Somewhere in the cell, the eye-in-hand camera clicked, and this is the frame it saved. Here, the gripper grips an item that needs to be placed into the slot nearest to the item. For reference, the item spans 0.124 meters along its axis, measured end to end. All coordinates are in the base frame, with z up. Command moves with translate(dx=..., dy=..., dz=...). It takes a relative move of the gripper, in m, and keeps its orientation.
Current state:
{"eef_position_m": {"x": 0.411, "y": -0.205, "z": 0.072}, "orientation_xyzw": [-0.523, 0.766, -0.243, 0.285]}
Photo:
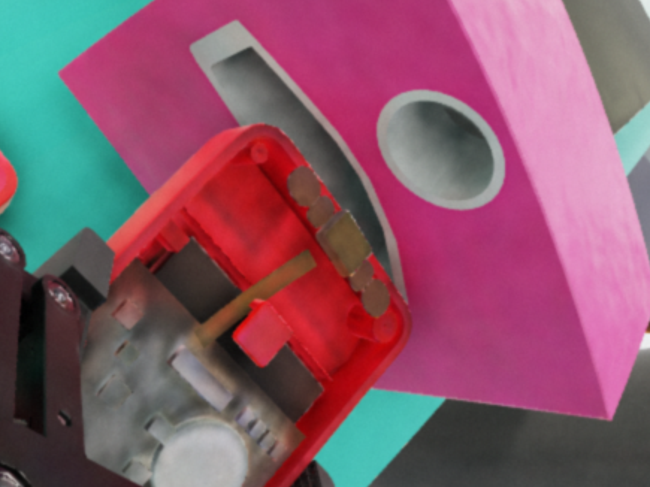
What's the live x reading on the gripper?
0.411 m
